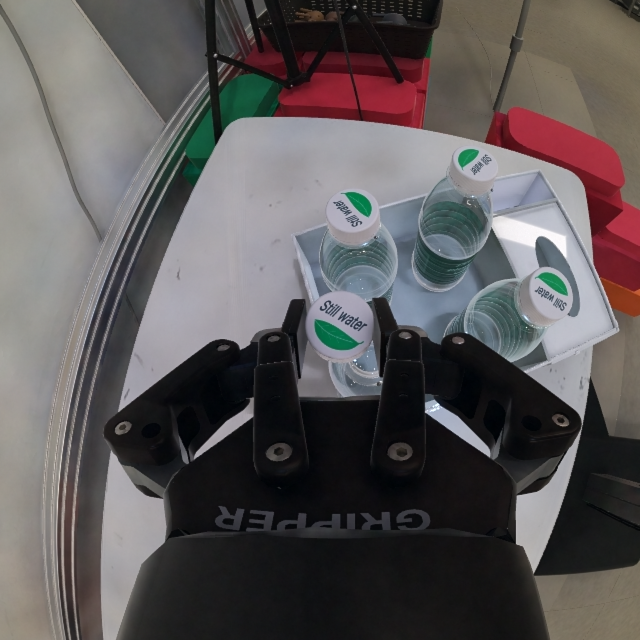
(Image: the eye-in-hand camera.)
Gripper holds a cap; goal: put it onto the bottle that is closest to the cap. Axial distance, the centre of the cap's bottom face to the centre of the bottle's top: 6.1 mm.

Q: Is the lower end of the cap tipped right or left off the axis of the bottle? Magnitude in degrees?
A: 5° left
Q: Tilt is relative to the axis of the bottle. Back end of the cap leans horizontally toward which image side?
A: Right
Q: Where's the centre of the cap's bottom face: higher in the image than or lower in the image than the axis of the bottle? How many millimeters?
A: 9.7 mm higher
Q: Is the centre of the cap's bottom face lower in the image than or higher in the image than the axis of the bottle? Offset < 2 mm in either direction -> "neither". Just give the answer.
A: Higher
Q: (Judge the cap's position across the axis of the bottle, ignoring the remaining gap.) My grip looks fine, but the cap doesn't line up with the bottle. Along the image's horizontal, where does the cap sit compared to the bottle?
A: To the left of it.
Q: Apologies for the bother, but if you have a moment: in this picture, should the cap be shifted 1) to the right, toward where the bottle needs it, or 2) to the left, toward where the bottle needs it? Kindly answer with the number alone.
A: 1
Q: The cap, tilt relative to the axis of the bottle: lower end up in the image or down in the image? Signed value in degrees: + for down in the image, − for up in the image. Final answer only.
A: -1
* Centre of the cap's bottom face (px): [340, 330]
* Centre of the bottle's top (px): [370, 350]
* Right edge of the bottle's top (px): [396, 349]
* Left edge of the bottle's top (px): [345, 351]
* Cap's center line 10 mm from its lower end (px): [340, 326]
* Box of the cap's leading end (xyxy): [307, 298, 373, 363]
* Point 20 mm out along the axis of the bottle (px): [370, 344]
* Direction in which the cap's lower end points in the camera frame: [0.07, 0.21, 0.98]
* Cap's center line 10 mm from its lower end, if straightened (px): [338, 325]
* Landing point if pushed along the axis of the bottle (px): [341, 332]
